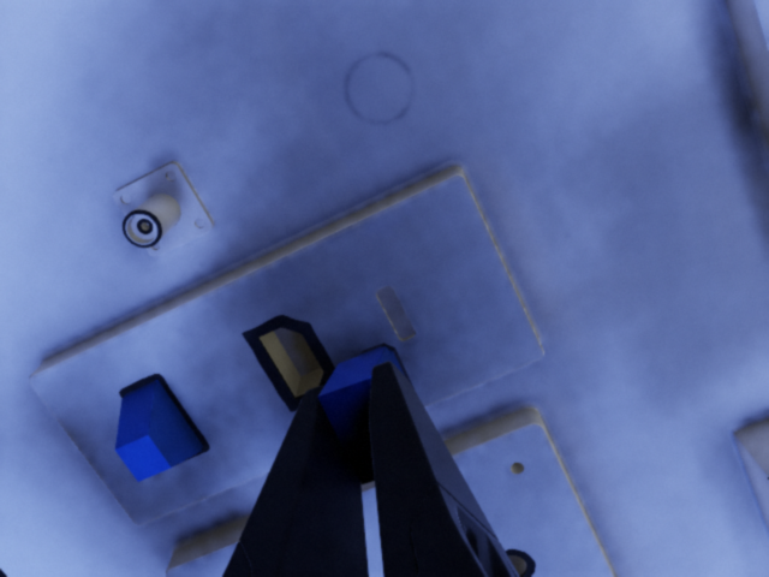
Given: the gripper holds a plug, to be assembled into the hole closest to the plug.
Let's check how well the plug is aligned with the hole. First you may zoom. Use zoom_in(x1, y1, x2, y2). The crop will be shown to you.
zoom_in(170, 217, 530, 577)
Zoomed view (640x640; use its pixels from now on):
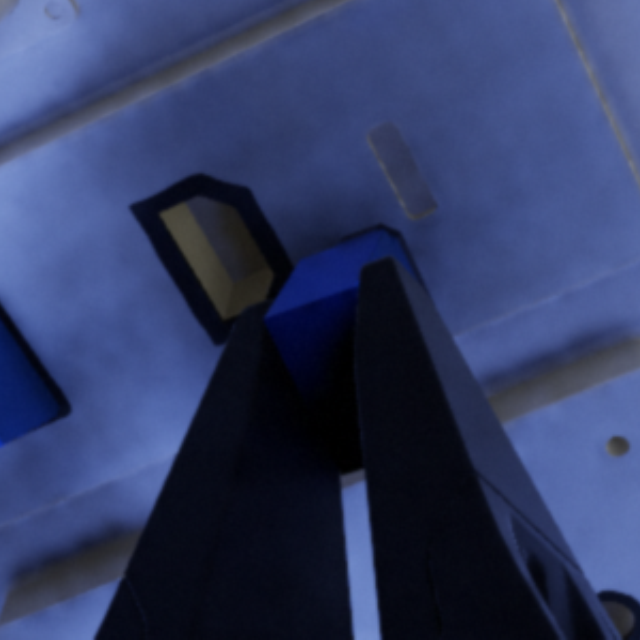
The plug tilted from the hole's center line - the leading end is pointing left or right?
Right
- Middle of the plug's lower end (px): x=393, y=283
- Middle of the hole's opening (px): x=221, y=257
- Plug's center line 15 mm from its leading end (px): x=369, y=335
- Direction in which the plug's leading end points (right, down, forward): [0.20, -0.31, 0.93]
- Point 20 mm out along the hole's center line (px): x=199, y=334
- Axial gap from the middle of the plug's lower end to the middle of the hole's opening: 4.4 mm
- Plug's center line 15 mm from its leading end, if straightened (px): x=392, y=342
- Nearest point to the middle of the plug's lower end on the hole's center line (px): x=216, y=273
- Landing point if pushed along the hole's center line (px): x=393, y=267
